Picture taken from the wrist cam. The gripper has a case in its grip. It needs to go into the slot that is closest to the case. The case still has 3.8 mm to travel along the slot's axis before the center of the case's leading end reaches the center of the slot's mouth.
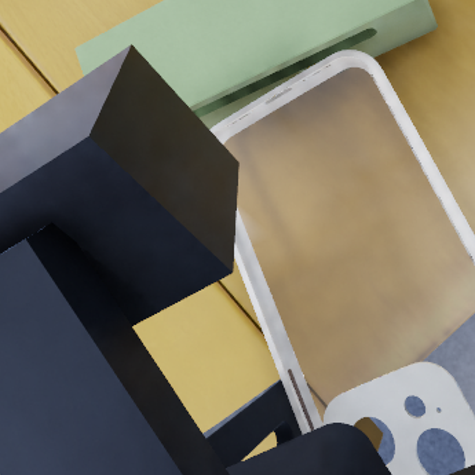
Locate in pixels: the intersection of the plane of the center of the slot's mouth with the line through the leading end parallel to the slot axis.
(271, 81)

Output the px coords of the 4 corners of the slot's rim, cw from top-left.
(173, 119), (372, 26), (379, 33), (192, 121)

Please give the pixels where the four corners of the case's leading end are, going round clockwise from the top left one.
(202, 129), (342, 44), (350, 51), (214, 133)

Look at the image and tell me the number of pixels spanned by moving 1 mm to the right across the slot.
2.8

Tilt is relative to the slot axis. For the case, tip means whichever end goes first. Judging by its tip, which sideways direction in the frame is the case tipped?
Left

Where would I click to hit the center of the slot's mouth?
(275, 77)

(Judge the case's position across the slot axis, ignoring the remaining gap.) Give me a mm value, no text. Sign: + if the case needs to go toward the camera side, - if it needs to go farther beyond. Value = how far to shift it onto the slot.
4.7

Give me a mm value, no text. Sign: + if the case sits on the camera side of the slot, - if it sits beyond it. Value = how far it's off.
-4.7

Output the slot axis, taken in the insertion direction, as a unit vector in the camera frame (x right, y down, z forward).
[-0.36, -0.92, 0.17]

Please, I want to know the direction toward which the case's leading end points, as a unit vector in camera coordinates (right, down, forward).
[-0.41, -0.84, 0.36]

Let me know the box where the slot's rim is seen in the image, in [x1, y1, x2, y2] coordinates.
[173, 26, 379, 121]

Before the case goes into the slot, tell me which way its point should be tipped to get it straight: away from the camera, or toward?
Toward

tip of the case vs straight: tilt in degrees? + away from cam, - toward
+11°

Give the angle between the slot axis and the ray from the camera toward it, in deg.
77 degrees

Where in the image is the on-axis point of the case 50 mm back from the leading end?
(333, 216)
